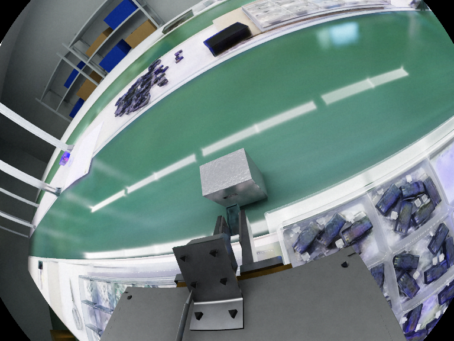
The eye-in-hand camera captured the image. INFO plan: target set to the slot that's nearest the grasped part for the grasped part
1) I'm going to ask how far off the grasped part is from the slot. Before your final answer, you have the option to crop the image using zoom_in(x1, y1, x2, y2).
zoom_in(180, 170, 280, 270)
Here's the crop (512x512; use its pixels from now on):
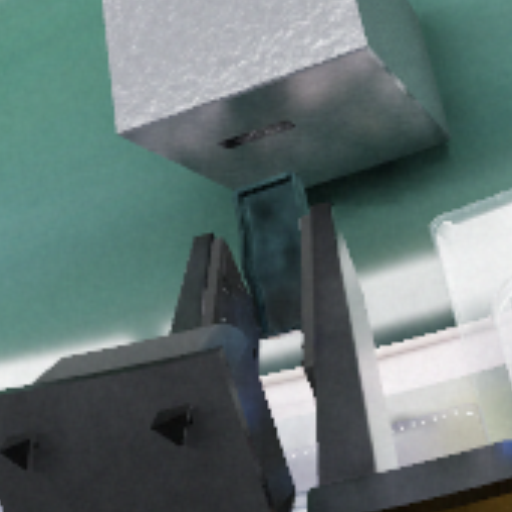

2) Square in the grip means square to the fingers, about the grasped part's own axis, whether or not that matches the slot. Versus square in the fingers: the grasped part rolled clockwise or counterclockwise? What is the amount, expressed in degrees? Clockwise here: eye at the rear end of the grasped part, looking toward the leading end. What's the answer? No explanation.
Counterclockwise, 11°

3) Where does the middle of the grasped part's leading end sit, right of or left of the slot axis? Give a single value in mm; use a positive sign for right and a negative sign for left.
0

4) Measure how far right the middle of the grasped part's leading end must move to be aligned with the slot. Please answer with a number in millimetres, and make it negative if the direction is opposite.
0

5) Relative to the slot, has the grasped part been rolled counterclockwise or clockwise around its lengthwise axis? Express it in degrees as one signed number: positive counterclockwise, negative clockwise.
2

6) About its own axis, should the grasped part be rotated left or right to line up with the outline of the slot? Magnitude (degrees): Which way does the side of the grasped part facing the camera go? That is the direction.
Right, 2°

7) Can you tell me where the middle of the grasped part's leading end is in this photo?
[266, 182]

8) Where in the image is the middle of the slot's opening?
[256, 134]

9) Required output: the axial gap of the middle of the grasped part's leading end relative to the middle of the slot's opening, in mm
10 mm

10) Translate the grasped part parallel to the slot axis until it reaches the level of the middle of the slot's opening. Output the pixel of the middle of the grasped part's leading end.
[258, 137]
